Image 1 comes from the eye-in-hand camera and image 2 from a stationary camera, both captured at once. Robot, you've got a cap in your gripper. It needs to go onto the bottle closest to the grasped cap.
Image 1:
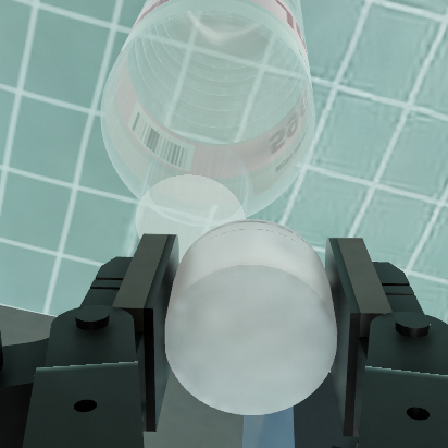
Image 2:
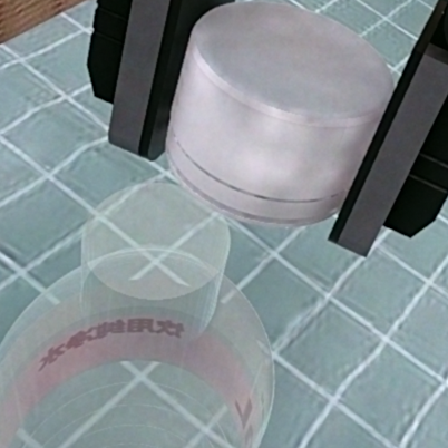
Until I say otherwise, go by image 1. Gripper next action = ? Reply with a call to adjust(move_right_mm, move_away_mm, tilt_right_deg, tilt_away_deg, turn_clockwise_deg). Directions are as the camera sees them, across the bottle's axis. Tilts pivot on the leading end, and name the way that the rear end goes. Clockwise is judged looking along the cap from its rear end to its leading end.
adjust(-14.4, 3.6, 0, 10, 0)
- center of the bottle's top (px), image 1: (190, 224)
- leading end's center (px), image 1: (251, 290)
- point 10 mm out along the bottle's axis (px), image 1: (186, 247)
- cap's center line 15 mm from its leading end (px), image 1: (250, 327)
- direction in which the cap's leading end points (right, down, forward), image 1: [0.03, -0.32, 0.95]
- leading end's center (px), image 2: (263, 159)
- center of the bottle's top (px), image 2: (158, 237)
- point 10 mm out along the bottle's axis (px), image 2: (163, 204)
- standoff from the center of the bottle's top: 29 mm
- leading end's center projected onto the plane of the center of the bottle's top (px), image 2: (236, 259)
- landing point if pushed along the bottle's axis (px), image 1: (253, 216)
